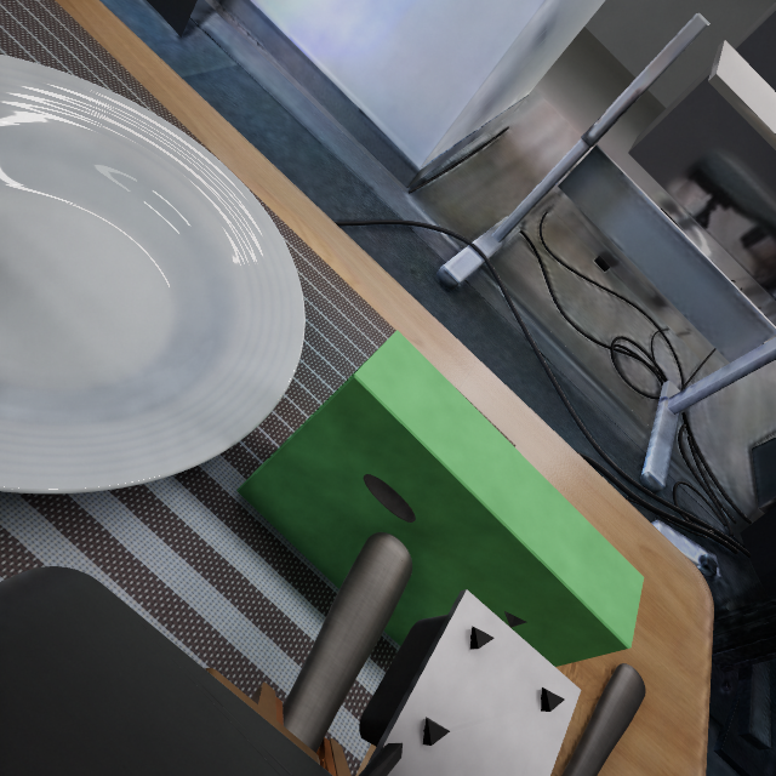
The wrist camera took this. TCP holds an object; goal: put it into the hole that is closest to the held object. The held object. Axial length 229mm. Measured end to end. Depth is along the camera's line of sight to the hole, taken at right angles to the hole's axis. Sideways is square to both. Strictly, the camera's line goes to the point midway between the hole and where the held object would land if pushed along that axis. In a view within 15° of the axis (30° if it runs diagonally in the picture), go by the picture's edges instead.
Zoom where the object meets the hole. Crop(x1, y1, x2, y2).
crop(210, 446, 540, 776)
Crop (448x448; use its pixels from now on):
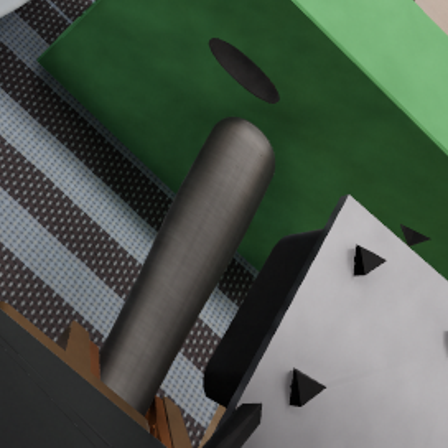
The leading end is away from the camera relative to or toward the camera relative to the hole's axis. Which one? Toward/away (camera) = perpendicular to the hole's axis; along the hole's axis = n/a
Away
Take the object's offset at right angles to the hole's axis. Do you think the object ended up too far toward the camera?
No
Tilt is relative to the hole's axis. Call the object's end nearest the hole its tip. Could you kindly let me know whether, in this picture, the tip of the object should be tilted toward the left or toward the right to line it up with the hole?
The tip should be tilted toward the right.
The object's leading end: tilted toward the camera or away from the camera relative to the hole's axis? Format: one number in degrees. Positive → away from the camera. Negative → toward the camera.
+2
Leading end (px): [255, 128]
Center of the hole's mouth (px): [243, 70]
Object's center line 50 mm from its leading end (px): [166, 295]
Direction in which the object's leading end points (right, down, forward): [0.39, -0.51, 0.77]
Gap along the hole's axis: 11.0 mm
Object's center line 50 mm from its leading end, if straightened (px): [154, 292]
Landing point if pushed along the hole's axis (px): [273, 100]
